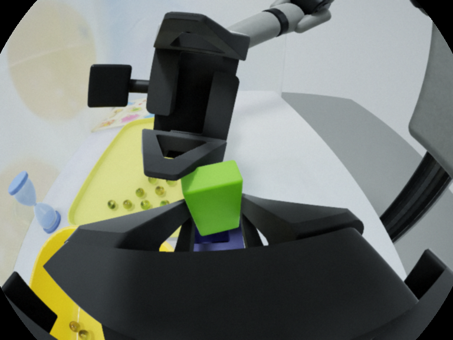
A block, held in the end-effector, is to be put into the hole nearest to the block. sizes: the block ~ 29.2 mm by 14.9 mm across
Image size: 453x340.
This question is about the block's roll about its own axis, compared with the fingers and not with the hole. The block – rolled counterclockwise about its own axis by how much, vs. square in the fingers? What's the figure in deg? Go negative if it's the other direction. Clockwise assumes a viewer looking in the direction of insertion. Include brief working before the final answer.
Across its lower end, its midline runs from [199, 228] to [236, 219]
Square in the fingers, that would run from [198, 225] to [237, 222]
So it's rolled about 10° counterclockwise
Answer: 10
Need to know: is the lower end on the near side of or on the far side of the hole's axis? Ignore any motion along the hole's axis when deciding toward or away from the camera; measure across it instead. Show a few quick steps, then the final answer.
Lower end at [218, 223], hole at [209, 233]
Gap along the axis ≈ 9.5 mm
Pushed straight in, it lands at [218, 229]
Its miss has a component of 2.4 px to the far side
Scale that way ≈ 1.1 px/mm
Offset = 2.4 / 1.1 = 2.2 mm
Answer: far side
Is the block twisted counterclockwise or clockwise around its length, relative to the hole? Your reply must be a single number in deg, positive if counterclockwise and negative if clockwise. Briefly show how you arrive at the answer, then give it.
Across its lower end, its midline runs from [199, 228] to [236, 219]
Matched to the hole, that would run from [198, 224] to [237, 222]
So it's rolled about 10° counterclockwise
Answer: 10
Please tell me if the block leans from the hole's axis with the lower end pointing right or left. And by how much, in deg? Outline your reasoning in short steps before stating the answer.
Lower end at [218, 223]
50 mm back along its center line: [211, 184]
If it were straight, that would be at [212, 175]
The difference has a component of 2.7 px left
At about 1.91 px/mm, that's 2.7 / 1.91 = 1.4 mm
Its top leans asin(1.4 / 50) = 2° that way, so its lower end points right
Answer: 2° right
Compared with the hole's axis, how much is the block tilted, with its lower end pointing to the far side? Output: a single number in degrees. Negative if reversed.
7
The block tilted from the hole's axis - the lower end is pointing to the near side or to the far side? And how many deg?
7° to the far side
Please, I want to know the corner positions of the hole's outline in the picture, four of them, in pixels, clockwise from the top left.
[190, 225], [228, 223], [230, 242], [189, 243]
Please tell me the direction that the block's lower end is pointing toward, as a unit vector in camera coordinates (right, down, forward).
[0.02, 0.65, 0.76]
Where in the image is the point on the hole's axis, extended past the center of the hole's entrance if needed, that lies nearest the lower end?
[208, 227]
